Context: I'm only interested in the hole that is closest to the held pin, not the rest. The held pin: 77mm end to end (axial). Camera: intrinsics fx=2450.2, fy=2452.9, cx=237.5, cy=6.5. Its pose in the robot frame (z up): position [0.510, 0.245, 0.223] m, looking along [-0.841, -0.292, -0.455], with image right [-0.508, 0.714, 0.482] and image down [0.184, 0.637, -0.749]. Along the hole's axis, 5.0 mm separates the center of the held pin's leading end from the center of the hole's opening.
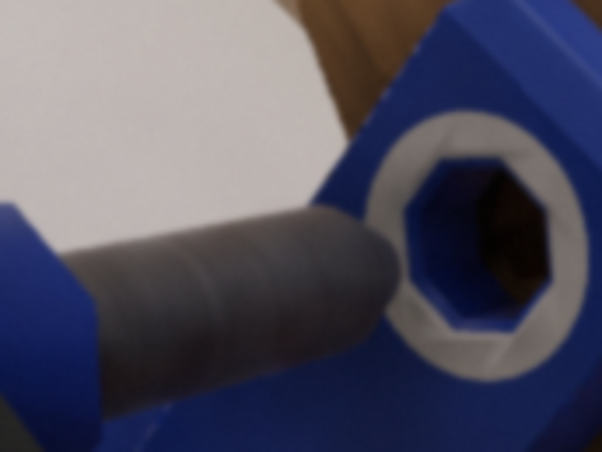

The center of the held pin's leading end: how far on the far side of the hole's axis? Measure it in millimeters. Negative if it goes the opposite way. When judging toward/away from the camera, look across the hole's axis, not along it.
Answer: 4
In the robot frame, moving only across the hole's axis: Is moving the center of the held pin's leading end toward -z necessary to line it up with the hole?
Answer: no
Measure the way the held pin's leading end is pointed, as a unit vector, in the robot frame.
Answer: [-0.99, 0.12, -0.10]
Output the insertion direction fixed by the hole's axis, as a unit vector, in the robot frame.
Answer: [-0.98, 0.20, 0.01]
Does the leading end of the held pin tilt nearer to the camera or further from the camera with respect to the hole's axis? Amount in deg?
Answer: further, 8 degrees
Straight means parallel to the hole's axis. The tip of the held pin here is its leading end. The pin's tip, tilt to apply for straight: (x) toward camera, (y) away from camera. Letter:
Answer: x
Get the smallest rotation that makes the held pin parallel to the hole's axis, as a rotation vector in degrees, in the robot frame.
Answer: [1, 6, -4]
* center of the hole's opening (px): (473, 245)
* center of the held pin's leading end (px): (367, 268)
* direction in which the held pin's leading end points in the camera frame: [0.54, -0.03, 0.84]
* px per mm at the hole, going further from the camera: 14.6
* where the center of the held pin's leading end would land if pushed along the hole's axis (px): (421, 256)
